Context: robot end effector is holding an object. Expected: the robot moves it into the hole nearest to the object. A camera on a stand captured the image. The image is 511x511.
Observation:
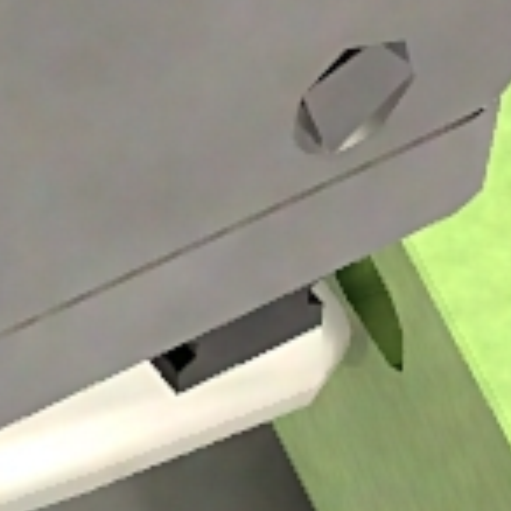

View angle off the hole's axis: 75.0°
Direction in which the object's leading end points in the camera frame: [0.83, -0.29, 0.47]
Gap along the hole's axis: 3.0 mm

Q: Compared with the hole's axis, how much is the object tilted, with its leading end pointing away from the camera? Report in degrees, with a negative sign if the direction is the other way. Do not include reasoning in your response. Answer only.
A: +15.5

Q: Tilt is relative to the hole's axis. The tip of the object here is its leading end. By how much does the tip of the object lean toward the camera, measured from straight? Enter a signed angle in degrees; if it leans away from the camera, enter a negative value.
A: -15.5°

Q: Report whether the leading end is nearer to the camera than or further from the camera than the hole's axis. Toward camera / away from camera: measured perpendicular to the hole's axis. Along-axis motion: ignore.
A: Further
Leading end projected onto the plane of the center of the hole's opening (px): [345, 269]
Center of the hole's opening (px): [348, 257]
